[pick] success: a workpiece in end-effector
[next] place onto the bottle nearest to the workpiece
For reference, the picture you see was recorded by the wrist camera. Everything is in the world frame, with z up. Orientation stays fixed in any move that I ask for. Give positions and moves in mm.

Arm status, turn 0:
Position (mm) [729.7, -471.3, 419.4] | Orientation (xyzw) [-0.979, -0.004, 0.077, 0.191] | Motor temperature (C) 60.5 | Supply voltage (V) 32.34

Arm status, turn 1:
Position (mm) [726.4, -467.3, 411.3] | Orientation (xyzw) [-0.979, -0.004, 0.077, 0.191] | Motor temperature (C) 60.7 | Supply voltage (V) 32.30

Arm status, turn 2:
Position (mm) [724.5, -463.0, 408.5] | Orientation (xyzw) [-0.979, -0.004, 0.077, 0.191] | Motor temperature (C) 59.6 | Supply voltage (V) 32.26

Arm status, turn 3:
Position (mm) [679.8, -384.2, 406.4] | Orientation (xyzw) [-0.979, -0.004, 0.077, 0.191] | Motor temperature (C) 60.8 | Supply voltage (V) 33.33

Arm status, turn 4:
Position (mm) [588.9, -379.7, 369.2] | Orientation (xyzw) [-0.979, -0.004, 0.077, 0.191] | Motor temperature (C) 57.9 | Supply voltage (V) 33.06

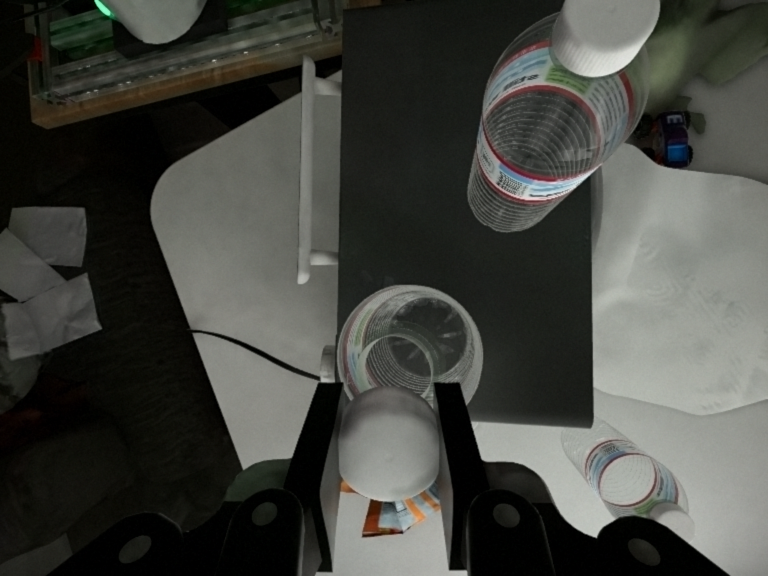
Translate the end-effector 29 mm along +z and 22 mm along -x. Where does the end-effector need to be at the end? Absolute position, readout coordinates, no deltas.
[566.9, -379.7, 398.2]
